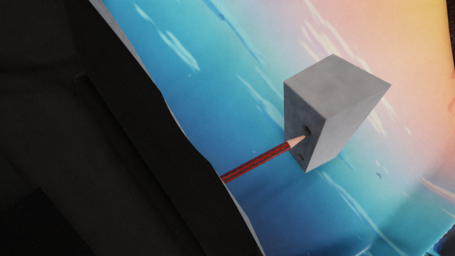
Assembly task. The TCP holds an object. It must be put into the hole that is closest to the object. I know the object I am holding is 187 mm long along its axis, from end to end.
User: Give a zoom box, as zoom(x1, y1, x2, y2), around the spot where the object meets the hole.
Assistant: zoom(240, 70, 340, 170)
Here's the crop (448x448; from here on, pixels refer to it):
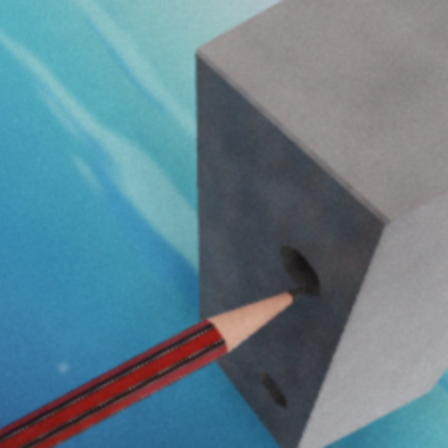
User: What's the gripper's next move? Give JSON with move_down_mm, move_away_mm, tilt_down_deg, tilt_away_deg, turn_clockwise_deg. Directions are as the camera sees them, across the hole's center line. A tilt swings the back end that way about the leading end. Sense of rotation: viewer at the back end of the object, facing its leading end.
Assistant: {"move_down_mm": -3.1, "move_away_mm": 2.5, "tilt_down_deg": 0, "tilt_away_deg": 1, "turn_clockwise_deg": 0}
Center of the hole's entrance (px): [299, 271]
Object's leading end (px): [309, 286]
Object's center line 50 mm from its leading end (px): [64, 417]
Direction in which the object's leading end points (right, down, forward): [0.88, -0.48, -0.03]
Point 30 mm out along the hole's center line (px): [155, 348]
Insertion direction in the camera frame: [0.88, -0.48, -0.04]
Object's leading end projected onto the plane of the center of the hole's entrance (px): [315, 283]
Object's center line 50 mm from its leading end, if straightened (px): [64, 417]
